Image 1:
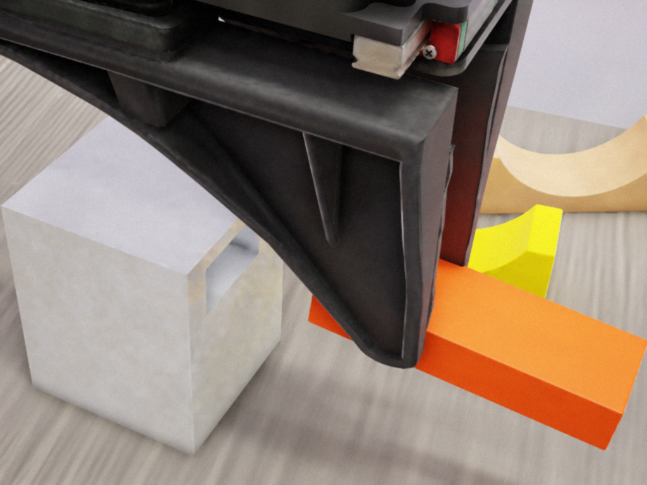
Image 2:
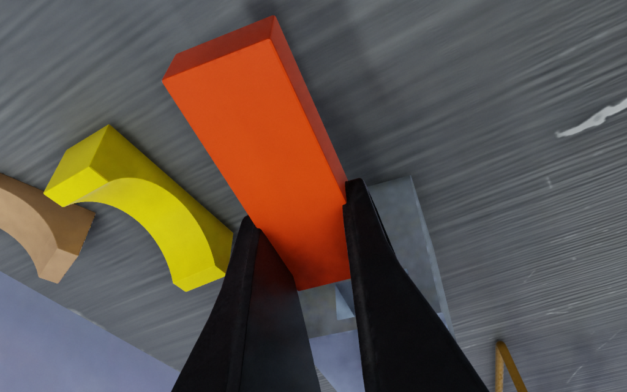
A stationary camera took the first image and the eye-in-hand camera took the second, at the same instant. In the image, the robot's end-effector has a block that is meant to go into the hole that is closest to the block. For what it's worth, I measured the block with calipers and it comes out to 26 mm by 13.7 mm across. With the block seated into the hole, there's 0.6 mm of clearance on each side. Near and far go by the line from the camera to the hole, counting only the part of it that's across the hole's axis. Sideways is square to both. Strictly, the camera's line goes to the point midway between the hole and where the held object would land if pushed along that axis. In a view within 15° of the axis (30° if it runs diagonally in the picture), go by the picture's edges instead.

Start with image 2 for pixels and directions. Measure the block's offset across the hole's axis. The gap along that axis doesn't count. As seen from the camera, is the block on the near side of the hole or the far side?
near

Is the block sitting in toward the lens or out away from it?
in

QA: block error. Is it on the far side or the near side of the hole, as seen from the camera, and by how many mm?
Near side, 1.8 mm

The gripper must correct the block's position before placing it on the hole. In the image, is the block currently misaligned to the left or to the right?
To the left

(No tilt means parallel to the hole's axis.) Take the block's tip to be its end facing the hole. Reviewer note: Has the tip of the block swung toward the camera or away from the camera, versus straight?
The tip has swung 5° toward the camera.

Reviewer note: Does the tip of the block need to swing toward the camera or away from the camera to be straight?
The tip needs to swing 5° away from the camera.

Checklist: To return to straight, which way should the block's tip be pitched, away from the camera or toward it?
The tip should be pitched 5° away from the camera.
